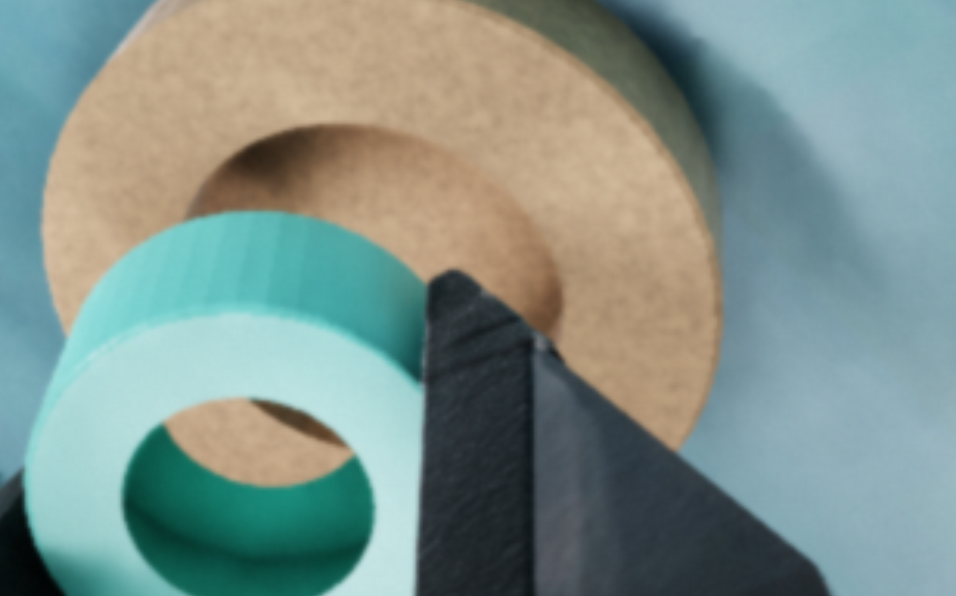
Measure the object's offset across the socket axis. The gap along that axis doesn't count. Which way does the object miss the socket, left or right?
left
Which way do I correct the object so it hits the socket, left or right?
right
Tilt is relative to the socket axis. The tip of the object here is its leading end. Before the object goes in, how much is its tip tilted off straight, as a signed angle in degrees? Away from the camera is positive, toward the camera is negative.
+8.4°
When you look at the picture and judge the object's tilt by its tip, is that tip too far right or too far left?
The tip is too far left.
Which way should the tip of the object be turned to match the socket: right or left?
Right
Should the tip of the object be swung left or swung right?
It should be swung right.
